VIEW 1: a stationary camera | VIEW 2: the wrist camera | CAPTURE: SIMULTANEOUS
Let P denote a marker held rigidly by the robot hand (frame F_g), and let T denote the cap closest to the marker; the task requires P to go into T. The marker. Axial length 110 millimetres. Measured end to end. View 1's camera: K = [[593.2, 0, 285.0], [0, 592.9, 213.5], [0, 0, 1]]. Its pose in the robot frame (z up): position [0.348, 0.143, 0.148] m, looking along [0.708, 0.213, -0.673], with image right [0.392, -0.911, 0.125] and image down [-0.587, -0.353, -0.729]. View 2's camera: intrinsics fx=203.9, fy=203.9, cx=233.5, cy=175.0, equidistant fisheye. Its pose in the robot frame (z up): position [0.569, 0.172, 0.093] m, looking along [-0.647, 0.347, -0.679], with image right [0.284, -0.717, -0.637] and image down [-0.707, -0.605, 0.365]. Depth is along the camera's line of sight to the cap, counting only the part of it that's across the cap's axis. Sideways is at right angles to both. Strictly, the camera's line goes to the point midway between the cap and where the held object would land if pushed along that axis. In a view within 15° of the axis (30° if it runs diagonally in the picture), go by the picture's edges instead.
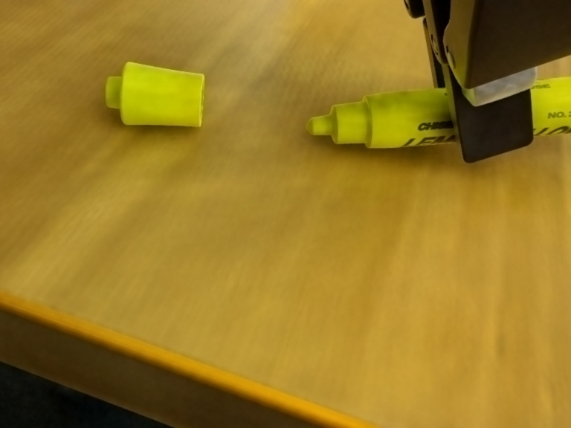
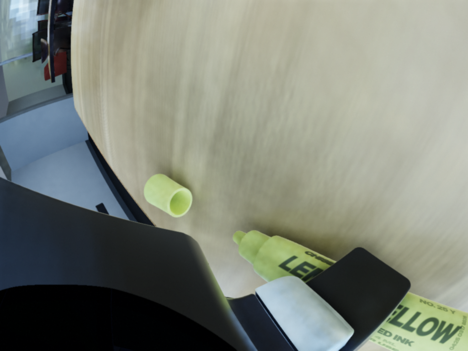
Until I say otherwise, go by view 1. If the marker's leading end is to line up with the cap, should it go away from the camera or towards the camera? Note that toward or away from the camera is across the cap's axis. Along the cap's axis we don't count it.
away

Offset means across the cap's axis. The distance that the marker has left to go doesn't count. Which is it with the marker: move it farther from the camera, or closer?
Move it farther from the camera, 2 mm.

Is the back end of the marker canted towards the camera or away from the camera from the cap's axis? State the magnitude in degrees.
1 degree towards

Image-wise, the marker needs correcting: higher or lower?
Higher

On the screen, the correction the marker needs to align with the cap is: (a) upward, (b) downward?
(a) upward

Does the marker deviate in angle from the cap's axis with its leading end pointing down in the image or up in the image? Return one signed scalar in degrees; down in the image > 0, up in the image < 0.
10

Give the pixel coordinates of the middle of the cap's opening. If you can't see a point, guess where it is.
[201, 100]

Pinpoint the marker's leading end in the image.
[305, 127]

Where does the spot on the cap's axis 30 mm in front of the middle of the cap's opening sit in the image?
[298, 110]

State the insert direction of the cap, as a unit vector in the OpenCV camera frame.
[-0.99, -0.08, -0.10]

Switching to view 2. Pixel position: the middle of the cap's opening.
[180, 202]

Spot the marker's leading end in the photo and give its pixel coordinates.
[234, 234]

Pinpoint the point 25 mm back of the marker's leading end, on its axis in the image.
[280, 262]

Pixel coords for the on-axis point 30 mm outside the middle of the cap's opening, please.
[224, 227]

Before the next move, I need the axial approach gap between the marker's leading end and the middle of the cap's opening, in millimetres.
32

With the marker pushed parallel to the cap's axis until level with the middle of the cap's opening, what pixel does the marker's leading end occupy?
[186, 207]

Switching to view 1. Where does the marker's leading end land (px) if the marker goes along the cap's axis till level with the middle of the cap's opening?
[200, 117]
